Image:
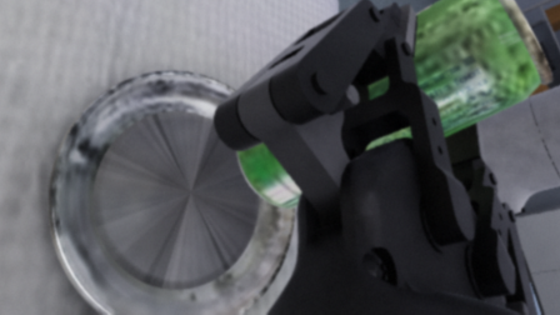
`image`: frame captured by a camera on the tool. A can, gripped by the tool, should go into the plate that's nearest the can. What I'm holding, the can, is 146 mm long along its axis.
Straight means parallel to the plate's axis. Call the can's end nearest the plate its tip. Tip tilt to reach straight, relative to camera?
8° away from the camera.

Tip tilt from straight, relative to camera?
8° toward the camera.

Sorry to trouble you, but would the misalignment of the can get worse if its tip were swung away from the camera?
No

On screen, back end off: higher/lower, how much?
Higher, 5°

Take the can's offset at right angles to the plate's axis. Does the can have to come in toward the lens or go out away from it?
in
